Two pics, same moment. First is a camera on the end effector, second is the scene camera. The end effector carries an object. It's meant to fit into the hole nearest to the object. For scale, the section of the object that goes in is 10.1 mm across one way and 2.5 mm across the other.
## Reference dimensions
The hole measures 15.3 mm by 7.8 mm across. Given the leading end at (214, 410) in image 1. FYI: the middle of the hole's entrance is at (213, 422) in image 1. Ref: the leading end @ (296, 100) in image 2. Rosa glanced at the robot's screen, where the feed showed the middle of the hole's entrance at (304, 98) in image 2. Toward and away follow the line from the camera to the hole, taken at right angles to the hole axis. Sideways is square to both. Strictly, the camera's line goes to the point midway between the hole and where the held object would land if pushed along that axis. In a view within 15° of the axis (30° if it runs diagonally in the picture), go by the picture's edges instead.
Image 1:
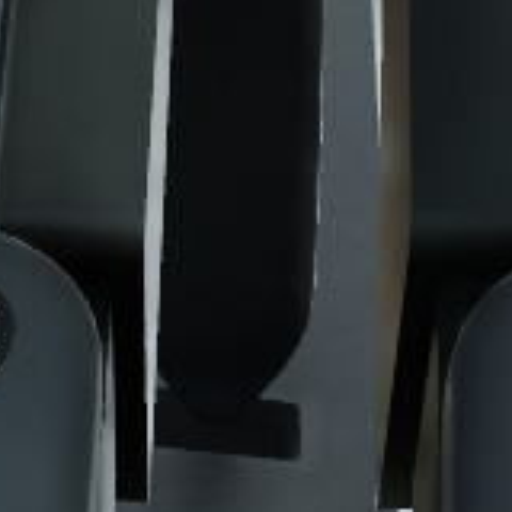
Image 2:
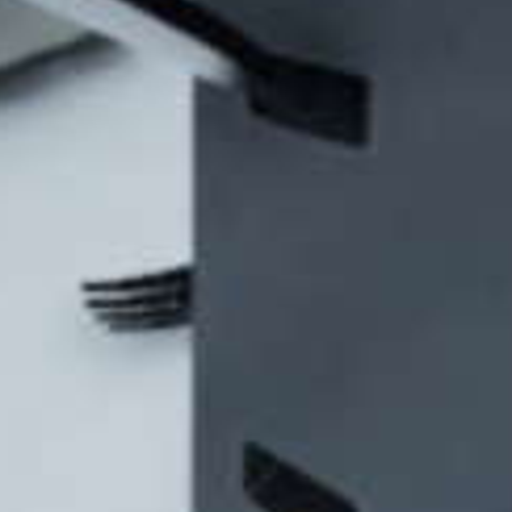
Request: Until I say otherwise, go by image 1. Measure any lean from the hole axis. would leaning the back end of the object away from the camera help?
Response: yes

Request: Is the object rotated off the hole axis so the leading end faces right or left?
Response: Right

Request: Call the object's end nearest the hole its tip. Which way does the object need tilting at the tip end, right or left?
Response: Left

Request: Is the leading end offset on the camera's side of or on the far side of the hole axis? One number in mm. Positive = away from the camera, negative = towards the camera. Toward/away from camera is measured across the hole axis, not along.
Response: -0.3

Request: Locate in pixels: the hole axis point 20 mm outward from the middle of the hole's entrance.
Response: (245, 245)

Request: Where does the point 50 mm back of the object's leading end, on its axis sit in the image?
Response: (225, 202)

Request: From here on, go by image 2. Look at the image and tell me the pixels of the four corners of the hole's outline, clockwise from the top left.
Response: (248, 47), (369, 77), (367, 153), (247, 116)

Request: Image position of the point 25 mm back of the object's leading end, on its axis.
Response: (159, 27)

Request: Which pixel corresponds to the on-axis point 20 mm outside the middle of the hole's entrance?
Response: (165, 166)

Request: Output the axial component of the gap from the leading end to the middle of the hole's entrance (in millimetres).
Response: 1.7 mm

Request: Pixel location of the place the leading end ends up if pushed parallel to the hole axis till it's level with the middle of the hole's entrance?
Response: (306, 95)

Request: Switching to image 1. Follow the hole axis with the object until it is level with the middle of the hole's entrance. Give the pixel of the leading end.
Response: (211, 424)
